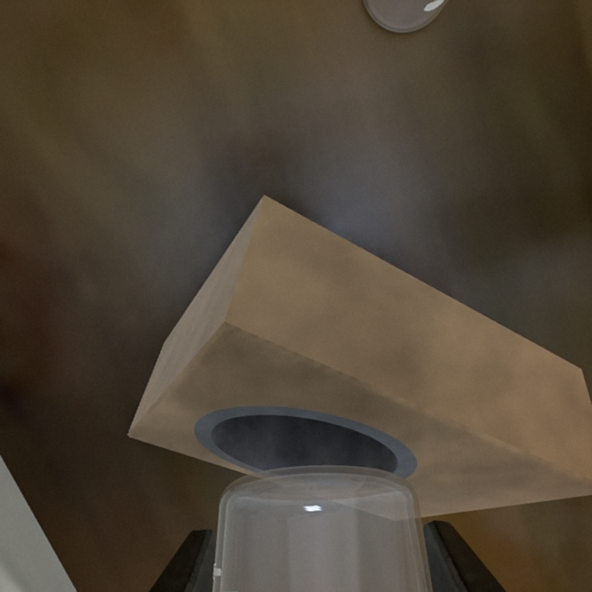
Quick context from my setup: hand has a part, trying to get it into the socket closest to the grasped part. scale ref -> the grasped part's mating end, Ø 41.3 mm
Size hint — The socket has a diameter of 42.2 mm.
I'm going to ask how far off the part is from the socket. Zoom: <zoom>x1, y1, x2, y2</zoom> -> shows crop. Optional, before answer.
<zoom>170, 232, 530, 592</zoom>
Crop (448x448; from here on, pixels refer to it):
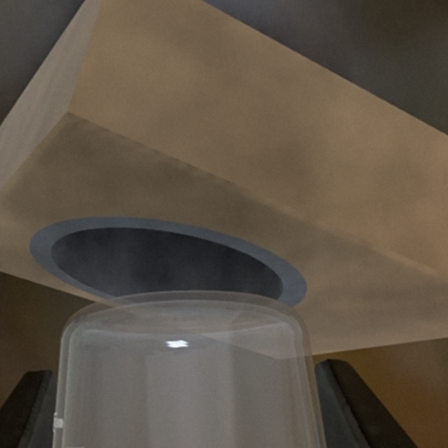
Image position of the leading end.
(182, 311)
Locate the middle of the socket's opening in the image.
(164, 276)
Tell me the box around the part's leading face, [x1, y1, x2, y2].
[70, 285, 295, 329]
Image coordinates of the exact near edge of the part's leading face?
(189, 285)
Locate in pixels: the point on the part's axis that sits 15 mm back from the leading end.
(186, 413)
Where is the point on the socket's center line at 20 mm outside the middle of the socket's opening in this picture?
(146, 402)
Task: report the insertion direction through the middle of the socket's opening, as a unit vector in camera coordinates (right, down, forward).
[0.15, -0.78, 0.61]
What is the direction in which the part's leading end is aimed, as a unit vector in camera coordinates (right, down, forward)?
[-0.02, -0.83, 0.55]
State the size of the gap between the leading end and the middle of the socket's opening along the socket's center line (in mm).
5.7 mm
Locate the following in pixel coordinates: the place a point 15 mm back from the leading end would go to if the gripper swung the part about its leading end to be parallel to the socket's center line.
(170, 411)
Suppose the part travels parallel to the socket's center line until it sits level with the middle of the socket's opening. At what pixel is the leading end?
(186, 278)
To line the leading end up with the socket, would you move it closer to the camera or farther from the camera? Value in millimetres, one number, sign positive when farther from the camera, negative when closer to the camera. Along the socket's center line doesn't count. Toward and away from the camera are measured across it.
0.7
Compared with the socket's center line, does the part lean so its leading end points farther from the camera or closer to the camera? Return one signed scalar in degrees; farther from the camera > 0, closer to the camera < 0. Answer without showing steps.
-4
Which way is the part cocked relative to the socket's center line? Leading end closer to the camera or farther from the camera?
Closer
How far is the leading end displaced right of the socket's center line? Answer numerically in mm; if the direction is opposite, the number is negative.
4.0
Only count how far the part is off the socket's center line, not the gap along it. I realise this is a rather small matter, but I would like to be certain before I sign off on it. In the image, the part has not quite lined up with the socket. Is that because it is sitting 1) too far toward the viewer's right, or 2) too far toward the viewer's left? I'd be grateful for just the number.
1
